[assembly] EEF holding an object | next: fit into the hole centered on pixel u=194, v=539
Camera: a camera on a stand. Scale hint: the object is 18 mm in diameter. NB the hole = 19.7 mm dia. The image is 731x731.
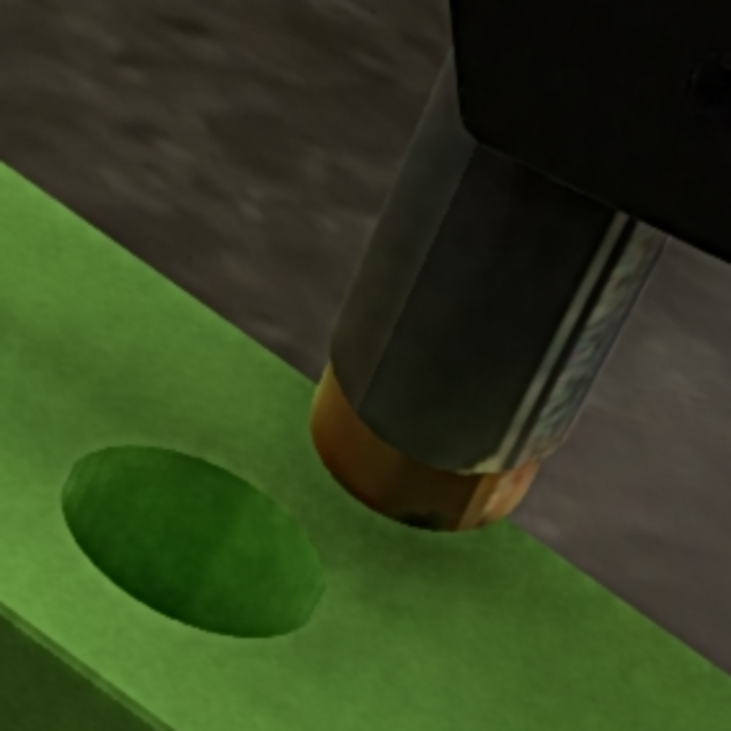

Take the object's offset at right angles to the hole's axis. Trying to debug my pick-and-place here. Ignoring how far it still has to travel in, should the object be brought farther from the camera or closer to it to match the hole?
Closer

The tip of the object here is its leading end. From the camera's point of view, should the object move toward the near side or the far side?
Toward the near side.

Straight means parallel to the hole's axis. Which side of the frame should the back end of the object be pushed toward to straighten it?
Right

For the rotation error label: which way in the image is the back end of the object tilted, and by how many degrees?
Left, 3°

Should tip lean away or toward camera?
toward

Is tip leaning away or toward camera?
away

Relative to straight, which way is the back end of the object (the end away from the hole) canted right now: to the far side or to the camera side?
Camera side

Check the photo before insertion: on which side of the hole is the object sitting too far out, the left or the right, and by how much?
The right, 10.7 mm

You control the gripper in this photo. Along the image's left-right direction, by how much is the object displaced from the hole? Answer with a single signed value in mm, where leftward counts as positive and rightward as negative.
-10.7 mm
